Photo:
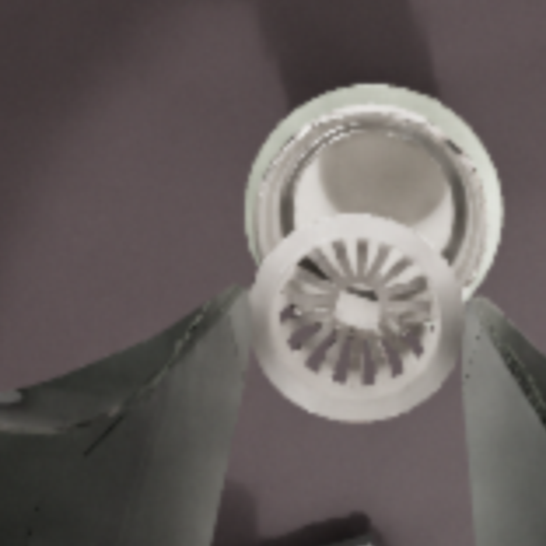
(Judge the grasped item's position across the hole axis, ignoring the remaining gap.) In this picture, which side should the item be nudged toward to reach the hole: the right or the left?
It should be nudged toward the right.
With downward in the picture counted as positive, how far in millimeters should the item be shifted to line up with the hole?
-16.1 mm
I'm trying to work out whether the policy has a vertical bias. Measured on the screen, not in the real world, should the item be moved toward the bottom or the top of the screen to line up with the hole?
Top
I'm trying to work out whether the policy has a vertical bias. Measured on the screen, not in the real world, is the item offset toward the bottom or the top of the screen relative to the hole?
Bottom
